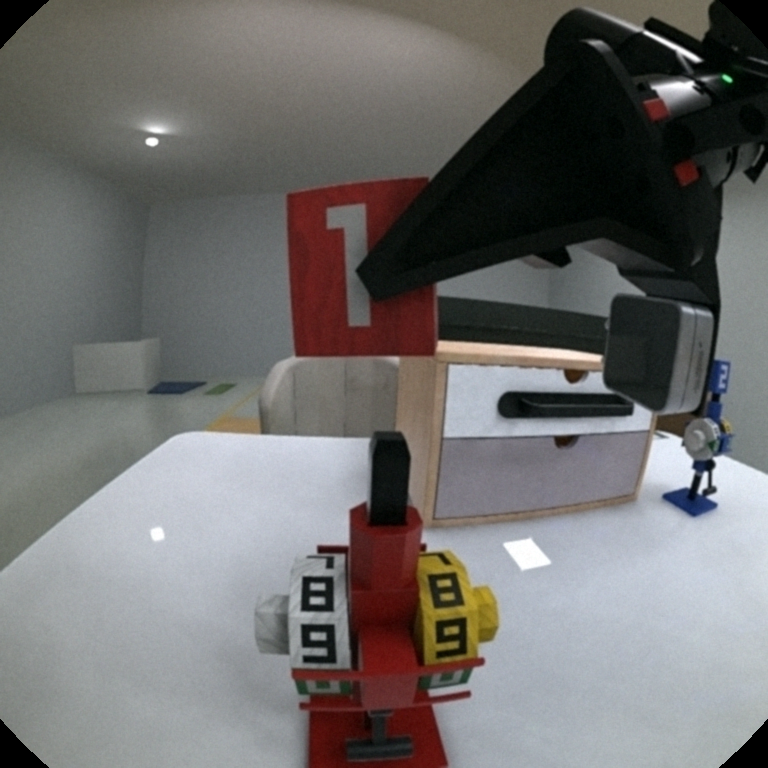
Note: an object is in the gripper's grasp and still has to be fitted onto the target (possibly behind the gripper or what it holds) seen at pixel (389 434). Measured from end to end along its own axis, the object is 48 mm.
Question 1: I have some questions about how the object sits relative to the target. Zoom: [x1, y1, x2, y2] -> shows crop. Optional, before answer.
[180, 210, 460, 490]
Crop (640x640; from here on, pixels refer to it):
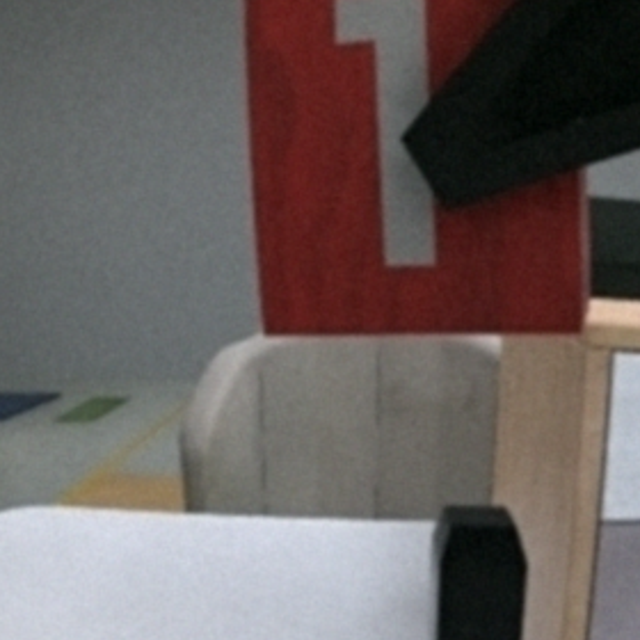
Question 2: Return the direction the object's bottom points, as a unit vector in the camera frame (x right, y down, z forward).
[0.04, 0.96, 0.26]
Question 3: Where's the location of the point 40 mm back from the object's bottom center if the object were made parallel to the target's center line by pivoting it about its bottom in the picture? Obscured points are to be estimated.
[446, 22]
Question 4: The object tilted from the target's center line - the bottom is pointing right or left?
Right
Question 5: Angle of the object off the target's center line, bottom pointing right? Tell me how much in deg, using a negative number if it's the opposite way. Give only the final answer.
4.8
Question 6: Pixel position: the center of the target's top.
[479, 514]
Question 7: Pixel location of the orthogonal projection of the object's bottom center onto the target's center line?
[488, 324]
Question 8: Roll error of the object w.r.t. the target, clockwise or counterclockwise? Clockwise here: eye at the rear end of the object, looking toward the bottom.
Clockwise
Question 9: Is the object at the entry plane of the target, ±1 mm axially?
No
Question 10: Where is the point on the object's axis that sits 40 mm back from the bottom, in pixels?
[419, 15]
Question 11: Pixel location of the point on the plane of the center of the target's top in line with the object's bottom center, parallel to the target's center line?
[425, 511]
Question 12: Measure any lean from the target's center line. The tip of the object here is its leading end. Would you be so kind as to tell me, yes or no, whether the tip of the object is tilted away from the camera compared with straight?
Yes
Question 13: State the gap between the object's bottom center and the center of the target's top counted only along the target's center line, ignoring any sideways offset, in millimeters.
26 mm
